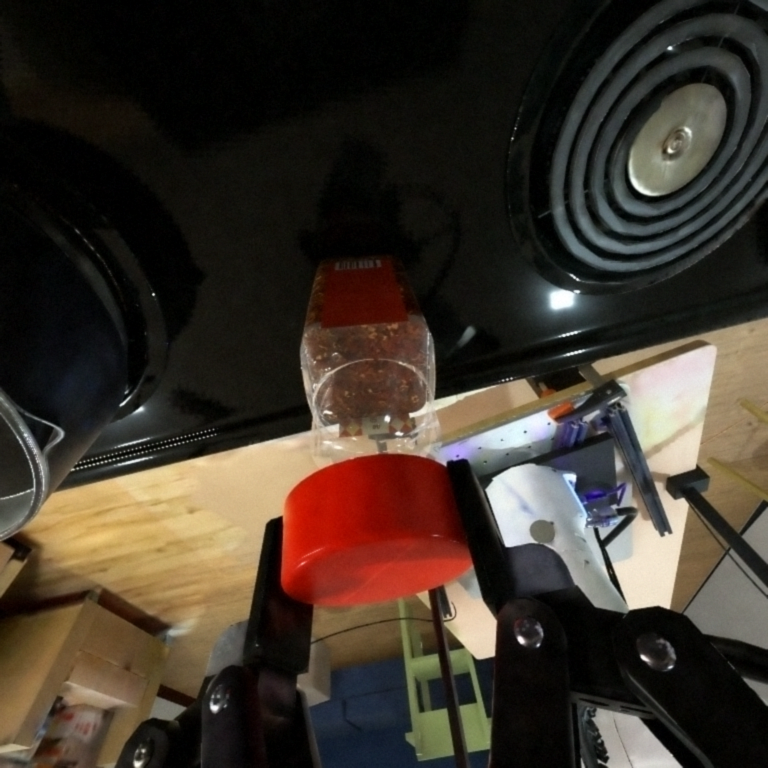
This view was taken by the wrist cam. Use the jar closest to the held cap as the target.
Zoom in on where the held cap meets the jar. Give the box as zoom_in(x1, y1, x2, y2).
zoom_in(210, 270, 550, 610)
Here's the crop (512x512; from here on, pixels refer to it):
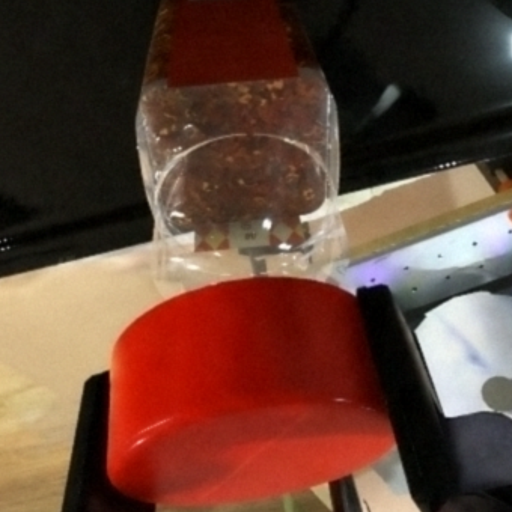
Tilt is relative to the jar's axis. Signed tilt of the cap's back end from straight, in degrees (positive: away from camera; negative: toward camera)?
+9°
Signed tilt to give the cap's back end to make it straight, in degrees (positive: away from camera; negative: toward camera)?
-9°
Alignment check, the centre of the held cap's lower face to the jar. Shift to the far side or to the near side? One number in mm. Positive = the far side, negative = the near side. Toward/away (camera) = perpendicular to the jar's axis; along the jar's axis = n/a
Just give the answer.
0.4
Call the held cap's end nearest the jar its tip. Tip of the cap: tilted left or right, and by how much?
Left by 3°
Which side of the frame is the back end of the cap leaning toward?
Right
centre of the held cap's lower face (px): [246, 350]
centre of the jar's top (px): [252, 266]
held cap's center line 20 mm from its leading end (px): [260, 451]
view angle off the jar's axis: 47 degrees
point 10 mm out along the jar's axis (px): [255, 297]
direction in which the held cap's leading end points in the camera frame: [-0.15, -0.70, 0.70]
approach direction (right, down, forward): [-0.09, -0.59, 0.80]
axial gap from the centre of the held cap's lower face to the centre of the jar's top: 24.5 mm
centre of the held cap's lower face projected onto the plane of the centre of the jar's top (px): [240, 266]
